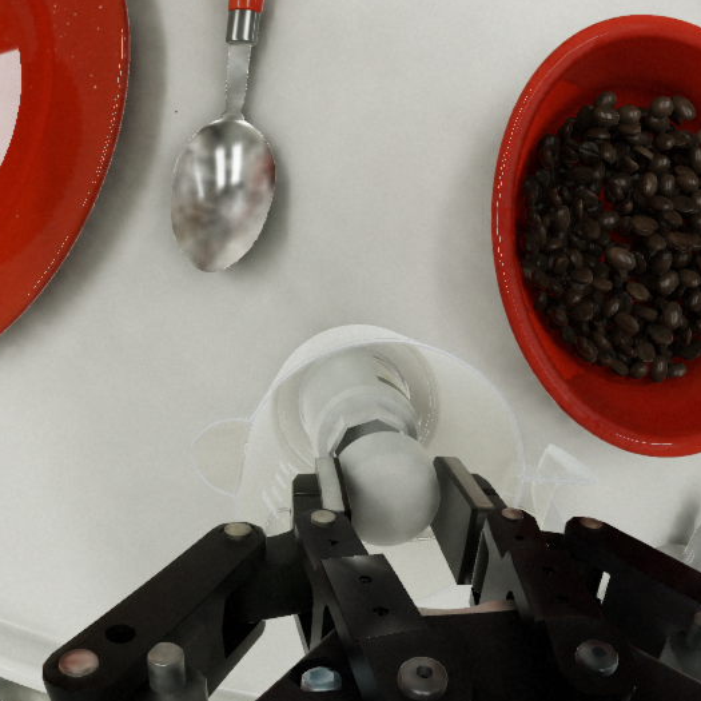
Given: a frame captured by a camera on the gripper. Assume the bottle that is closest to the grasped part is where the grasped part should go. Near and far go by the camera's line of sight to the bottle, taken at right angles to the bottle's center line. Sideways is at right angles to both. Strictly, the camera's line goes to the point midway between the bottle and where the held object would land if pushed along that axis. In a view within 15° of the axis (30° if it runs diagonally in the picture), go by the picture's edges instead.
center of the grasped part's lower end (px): [382, 482]
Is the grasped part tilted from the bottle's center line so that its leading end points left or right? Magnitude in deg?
left, 2 degrees
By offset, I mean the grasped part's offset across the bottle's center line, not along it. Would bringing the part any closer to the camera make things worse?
No
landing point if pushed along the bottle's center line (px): [380, 477]
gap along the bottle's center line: 4.1 mm
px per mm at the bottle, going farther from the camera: 3.1
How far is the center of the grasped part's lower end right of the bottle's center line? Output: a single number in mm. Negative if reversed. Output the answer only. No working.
0.5
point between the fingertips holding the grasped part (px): [382, 488]
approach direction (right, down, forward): [0.07, -0.24, 0.97]
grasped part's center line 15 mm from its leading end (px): [391, 505]
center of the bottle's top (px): [372, 456]
